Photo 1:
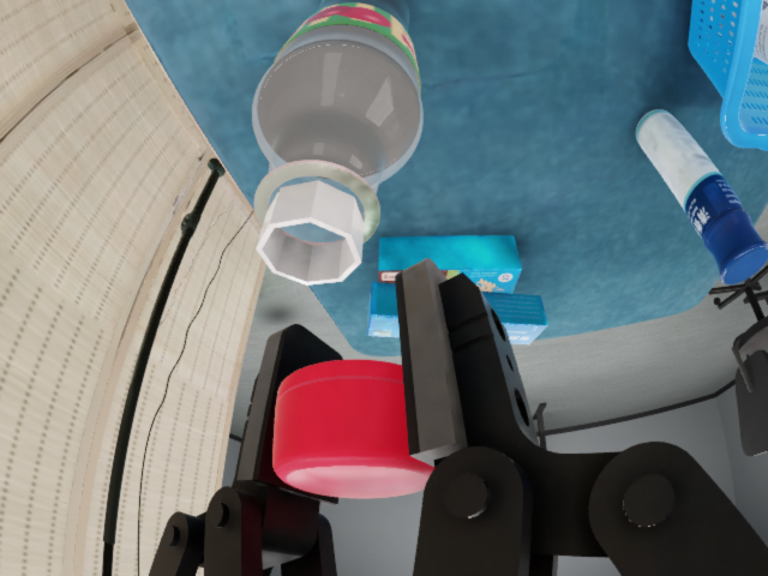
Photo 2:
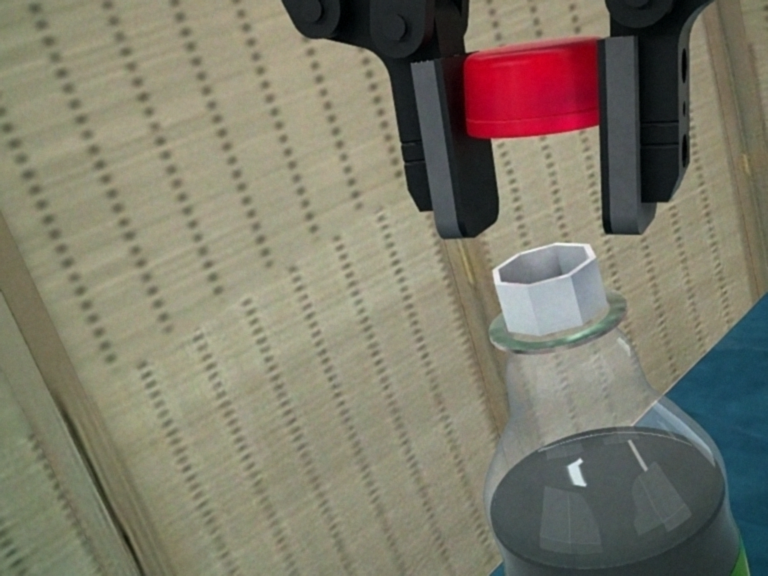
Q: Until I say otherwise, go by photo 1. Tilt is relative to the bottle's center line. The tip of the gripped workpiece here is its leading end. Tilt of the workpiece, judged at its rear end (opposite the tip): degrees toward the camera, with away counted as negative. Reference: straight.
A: 10°
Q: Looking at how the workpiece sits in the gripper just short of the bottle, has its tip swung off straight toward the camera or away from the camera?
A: Its tip has swung 10° away from the camera.
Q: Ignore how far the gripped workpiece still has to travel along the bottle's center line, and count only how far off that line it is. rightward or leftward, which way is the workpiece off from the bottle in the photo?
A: rightward
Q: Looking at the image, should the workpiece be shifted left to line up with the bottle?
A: Yes
